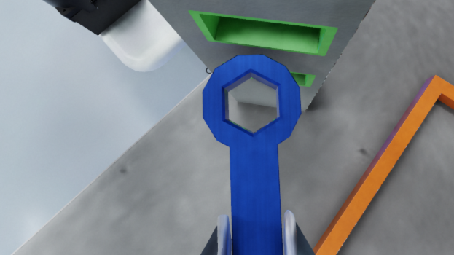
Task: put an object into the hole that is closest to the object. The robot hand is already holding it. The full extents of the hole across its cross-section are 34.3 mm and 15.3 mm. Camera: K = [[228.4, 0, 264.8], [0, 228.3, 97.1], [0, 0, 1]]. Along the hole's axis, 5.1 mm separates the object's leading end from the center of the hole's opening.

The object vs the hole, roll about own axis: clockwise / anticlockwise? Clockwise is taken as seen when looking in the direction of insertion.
clockwise

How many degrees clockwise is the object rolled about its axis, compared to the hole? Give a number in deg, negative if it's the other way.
6

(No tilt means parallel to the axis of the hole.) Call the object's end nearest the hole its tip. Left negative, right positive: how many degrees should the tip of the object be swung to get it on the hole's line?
13°

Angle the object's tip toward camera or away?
away

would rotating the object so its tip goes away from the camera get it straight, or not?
yes

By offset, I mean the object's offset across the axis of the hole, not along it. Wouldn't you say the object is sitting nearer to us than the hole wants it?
No
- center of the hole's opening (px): (262, 35)
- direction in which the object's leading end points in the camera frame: [-0.05, -0.99, 0.10]
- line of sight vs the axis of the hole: 63 degrees
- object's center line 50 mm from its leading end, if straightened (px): (217, 226)
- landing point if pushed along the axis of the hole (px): (253, 44)
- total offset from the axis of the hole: 7.9 mm
